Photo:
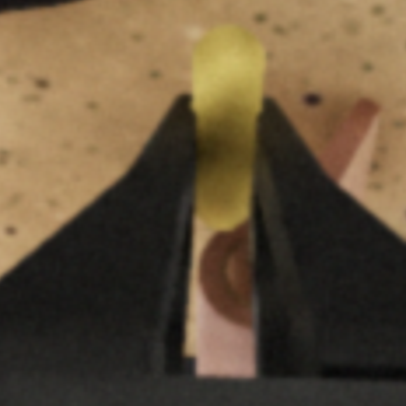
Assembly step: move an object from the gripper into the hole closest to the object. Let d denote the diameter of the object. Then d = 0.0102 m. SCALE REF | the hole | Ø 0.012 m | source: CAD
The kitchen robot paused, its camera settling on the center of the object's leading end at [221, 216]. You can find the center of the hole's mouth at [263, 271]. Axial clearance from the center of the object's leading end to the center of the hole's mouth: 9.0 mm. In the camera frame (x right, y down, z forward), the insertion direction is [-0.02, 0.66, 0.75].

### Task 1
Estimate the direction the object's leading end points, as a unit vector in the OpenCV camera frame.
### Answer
[-0.03, 0.73, 0.68]
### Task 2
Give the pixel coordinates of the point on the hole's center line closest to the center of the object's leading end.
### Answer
[266, 242]
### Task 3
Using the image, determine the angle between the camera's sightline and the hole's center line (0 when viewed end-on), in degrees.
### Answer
31°
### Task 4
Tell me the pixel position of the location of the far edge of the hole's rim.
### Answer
[264, 240]
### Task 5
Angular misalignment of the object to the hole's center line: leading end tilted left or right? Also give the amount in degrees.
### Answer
0°
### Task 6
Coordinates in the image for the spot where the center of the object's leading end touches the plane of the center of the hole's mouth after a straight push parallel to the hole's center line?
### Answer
[220, 245]
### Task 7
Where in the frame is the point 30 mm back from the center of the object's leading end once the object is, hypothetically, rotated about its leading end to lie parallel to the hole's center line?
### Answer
[225, 101]
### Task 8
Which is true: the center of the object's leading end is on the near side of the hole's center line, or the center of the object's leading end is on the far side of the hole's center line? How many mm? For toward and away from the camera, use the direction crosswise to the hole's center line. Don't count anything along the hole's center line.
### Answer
far side, 4.5 mm
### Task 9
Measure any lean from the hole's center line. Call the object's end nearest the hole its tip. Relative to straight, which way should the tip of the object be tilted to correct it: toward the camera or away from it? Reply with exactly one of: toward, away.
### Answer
away
